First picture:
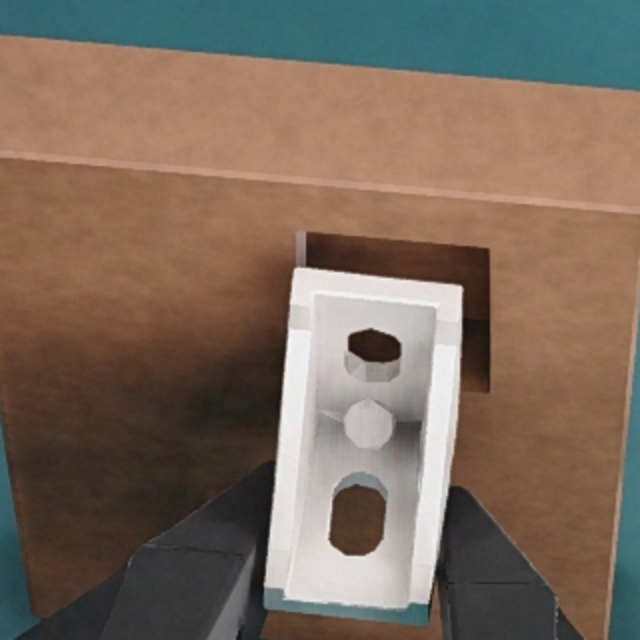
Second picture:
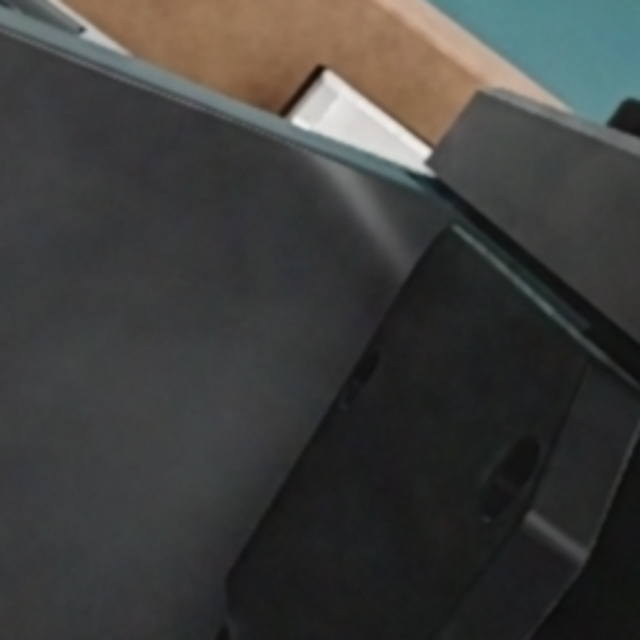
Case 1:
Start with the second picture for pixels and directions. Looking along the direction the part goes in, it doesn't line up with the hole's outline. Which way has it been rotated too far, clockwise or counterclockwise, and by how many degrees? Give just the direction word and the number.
clockwise 1.5

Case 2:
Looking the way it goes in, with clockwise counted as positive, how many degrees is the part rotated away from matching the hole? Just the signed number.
+1.5

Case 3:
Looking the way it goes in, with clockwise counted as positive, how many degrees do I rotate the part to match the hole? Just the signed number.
-1.5

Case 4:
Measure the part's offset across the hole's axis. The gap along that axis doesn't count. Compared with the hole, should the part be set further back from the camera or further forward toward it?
Further back

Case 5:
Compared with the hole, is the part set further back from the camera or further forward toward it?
Further forward

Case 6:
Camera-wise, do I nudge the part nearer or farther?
farther
